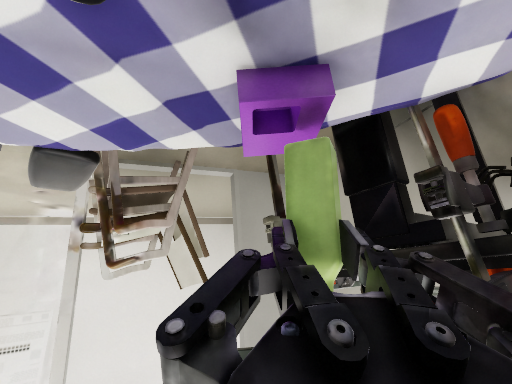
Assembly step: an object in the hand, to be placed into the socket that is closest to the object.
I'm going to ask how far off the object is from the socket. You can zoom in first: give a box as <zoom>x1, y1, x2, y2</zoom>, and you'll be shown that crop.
<zoom>160, 0, 460, 300</zoom>
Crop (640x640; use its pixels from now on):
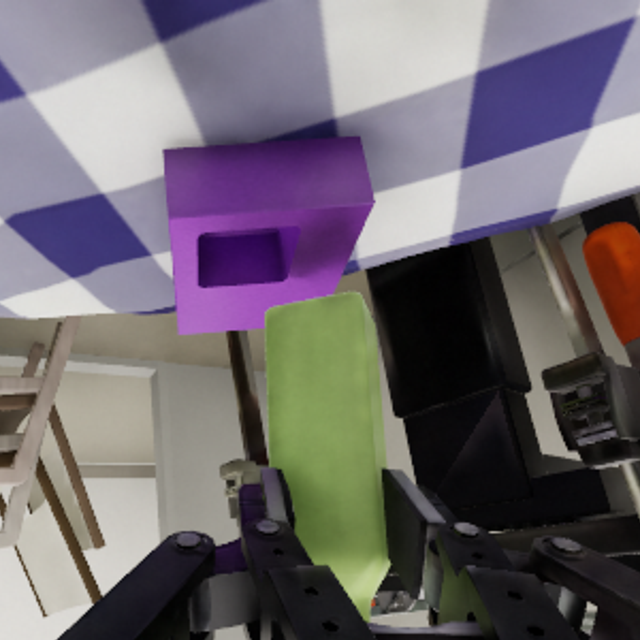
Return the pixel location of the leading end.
(321, 313)
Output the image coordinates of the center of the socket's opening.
(245, 259)
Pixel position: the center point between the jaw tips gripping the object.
(327, 497)
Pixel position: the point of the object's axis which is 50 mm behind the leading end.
(329, 459)
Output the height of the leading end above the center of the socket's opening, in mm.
24.2 mm
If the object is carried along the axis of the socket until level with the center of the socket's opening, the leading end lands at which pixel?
(310, 253)
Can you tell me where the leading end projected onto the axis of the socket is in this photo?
(253, 320)
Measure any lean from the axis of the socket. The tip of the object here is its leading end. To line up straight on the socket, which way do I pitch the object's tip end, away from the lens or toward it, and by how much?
Away from the lens, 4°
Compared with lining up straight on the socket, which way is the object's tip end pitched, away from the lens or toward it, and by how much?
Toward the lens, 4°
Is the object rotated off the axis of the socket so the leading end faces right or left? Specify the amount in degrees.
Right, 6°
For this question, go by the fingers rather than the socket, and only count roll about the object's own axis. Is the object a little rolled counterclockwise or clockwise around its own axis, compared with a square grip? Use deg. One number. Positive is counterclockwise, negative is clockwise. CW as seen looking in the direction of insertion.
+24
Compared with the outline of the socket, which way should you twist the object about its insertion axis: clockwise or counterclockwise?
Twist it clockwise.
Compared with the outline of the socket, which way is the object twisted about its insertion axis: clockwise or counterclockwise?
It's twisted counterclockwise.
